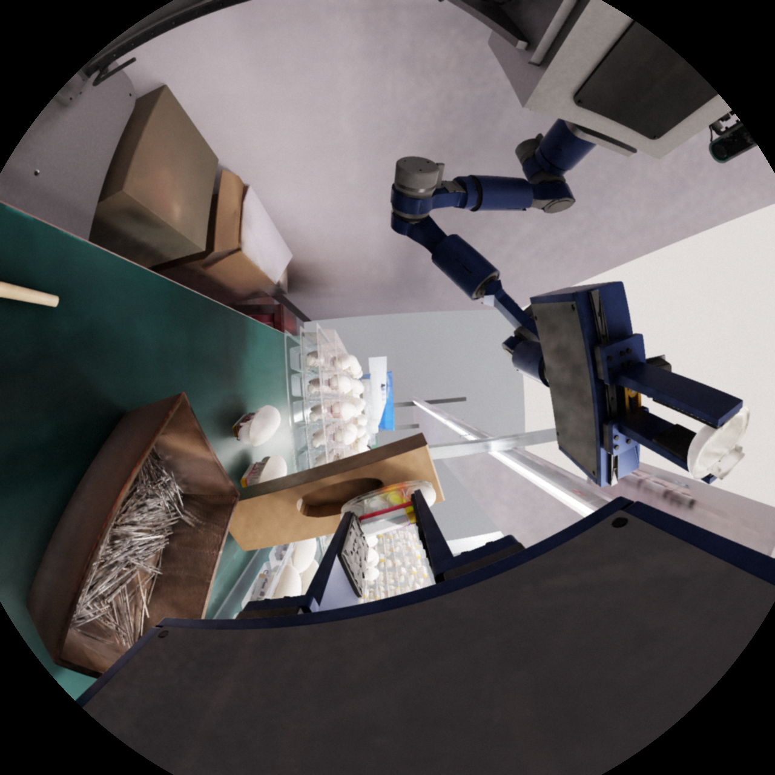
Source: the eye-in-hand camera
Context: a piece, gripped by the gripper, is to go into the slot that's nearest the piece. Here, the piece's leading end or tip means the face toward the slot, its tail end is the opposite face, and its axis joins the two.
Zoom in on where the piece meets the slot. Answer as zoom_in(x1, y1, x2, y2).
zoom_in(250, 330, 570, 650)
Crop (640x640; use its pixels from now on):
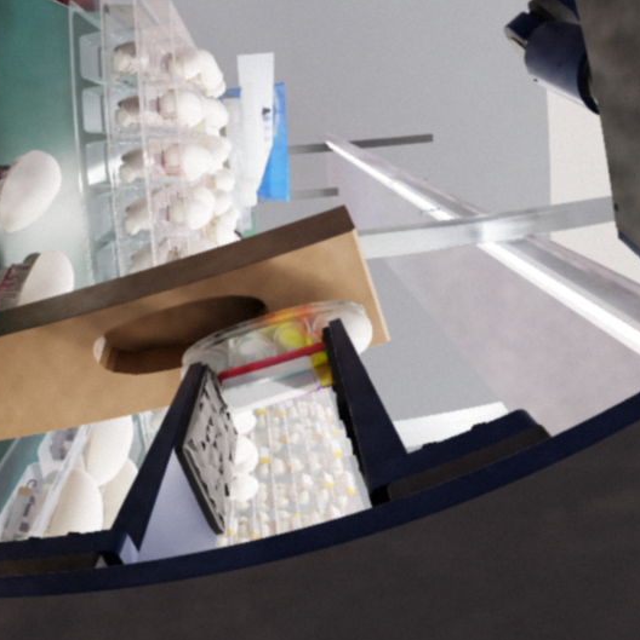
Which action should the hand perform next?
Move the piece 30.1 mm left and 7.0 mm away from the camera. Then slide it straight in.
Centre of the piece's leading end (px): (273, 341)
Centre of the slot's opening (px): (179, 337)
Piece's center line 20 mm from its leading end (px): (278, 382)
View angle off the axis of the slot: 35.1 degrees
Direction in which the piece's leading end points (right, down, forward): [-0.07, -0.26, 0.96]
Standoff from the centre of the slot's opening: 11.8 mm
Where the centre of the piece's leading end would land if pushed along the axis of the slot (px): (271, 321)
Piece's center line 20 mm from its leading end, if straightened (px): (278, 381)
